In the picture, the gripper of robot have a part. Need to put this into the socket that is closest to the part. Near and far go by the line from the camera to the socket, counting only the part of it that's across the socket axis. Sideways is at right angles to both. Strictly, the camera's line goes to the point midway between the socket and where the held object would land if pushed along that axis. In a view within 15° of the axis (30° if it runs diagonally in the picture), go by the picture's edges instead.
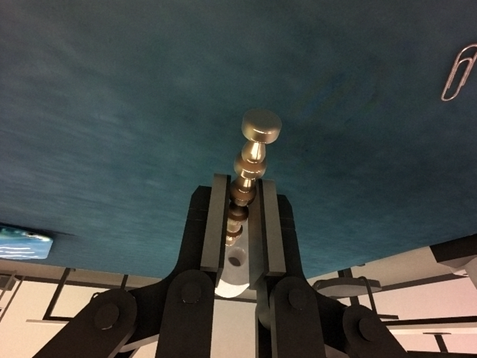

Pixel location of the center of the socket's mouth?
(237, 256)
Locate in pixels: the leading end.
(228, 241)
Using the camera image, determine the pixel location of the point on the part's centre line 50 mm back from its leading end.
(244, 185)
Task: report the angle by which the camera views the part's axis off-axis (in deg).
25 deg
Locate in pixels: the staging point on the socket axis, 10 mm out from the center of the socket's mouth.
(239, 251)
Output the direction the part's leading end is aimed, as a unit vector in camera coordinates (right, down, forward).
[-0.16, 0.63, 0.76]
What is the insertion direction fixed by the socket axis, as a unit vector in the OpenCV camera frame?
[-0.16, 0.57, 0.80]
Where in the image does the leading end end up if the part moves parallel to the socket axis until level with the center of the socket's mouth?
(223, 253)
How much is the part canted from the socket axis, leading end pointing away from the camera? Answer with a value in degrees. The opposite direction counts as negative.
-4
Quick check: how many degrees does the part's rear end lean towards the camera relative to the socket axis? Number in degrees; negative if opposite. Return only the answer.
-4
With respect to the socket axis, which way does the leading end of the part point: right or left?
Right
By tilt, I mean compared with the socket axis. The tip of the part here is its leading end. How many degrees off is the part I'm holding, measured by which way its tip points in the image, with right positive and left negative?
2°
